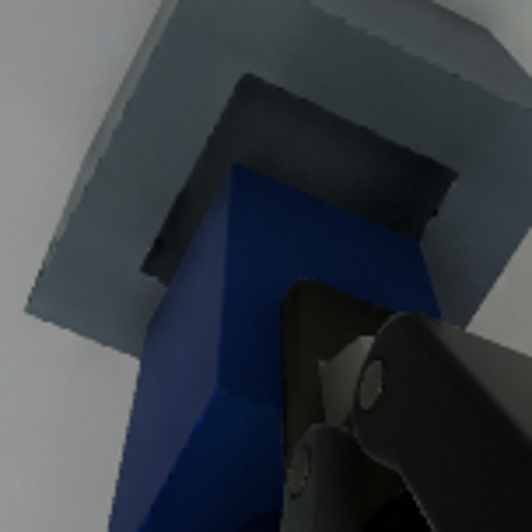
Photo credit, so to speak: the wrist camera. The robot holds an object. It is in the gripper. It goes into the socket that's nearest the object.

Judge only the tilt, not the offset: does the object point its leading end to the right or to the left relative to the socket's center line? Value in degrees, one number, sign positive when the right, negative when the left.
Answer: 1

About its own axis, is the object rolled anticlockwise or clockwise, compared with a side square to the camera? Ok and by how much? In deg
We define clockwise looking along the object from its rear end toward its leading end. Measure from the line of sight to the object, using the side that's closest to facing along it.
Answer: 28° clockwise

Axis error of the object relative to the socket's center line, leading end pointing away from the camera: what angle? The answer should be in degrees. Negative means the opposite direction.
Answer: 0

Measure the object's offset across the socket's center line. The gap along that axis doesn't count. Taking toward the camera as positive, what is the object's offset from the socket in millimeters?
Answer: -14.2 mm

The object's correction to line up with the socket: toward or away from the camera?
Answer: Toward

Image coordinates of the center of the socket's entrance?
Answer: x=297, y=223

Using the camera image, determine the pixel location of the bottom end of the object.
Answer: x=281, y=285

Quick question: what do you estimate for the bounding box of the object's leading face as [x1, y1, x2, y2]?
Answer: [146, 160, 420, 401]

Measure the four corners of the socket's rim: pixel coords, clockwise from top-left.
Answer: x=244, y=71, x=460, y=173, x=346, y=361, x=137, y=272

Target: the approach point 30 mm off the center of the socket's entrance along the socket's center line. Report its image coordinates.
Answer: x=307, y=305

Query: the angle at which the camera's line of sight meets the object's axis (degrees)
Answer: 33

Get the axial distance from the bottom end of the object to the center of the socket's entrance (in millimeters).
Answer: 0.7

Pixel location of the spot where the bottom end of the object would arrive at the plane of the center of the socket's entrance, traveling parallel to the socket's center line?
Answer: x=281, y=283
